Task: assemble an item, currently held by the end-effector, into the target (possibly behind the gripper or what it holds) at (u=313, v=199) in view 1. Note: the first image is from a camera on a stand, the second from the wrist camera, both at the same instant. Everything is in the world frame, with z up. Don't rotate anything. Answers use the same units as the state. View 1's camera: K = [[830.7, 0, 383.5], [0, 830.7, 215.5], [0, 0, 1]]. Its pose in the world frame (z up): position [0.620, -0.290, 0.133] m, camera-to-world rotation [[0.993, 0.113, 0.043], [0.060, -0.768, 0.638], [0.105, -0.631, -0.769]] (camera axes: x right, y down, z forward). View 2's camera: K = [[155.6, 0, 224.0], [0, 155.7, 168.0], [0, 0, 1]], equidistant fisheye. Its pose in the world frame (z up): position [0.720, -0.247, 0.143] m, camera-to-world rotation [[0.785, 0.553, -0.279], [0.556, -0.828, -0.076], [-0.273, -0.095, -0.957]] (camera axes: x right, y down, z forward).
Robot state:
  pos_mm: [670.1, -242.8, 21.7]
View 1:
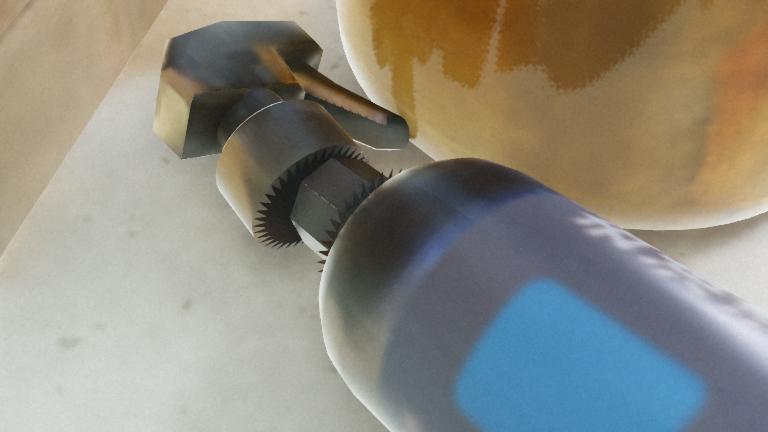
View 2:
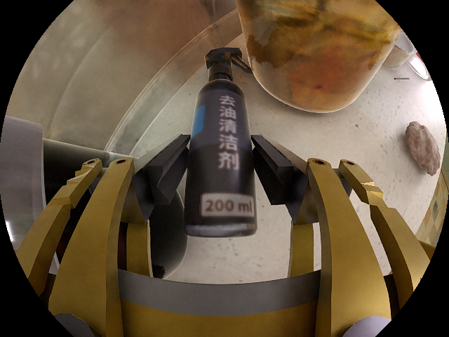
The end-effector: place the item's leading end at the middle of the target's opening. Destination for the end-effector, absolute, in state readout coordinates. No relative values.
[665.9, -239.5, 17.7]
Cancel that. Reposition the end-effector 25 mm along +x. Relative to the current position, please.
[25.0, 0.0, 0.0]
